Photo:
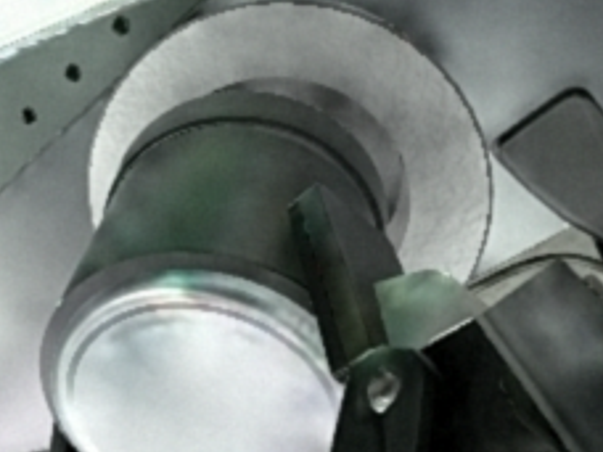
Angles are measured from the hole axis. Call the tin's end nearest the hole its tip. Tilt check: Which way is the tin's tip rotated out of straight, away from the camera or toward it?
The tip is rotated 6° toward the camera.
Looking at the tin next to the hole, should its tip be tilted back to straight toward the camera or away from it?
Its tip should be tilted back away from the camera.
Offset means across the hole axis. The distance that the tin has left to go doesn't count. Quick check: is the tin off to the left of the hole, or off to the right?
It's off to the left.
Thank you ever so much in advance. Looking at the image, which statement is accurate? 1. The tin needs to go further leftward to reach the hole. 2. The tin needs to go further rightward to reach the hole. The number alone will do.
2
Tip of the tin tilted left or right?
Left
